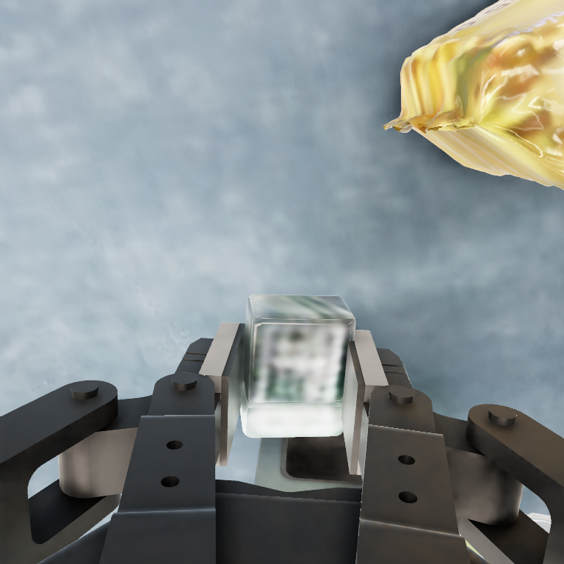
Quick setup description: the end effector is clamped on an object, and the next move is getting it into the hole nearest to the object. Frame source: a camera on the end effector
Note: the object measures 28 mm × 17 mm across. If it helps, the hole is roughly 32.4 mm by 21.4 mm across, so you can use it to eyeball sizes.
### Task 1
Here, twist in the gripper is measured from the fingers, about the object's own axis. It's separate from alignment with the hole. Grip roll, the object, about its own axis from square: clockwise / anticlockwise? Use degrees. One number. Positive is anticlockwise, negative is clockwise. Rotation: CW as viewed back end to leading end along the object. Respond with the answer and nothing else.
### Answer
10
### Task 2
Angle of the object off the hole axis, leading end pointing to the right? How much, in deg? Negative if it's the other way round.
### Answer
-1
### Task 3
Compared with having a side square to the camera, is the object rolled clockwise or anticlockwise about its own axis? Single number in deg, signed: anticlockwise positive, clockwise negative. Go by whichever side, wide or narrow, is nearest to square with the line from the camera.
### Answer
11
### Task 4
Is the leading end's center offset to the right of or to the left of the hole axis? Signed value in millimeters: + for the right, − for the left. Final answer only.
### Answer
-16
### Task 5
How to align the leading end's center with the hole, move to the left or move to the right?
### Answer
Right
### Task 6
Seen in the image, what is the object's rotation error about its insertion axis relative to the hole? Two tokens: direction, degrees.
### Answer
anticlockwise 10
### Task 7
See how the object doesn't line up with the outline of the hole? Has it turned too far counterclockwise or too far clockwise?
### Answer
counterclockwise
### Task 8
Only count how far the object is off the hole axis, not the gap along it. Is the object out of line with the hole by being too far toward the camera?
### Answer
Yes
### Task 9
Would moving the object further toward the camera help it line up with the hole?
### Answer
No
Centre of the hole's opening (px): [342, 456]
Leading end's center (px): [290, 423]
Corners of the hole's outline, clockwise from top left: [287, 430], [393, 437], [404, 485], [285, 477]
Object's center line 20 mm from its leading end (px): [295, 359]
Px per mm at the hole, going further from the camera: 2.2
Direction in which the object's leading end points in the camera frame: [-0.07, 0.94, 0.34]
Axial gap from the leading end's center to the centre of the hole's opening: 11 mm
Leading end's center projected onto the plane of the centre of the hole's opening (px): [288, 456]
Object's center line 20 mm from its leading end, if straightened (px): [294, 359]
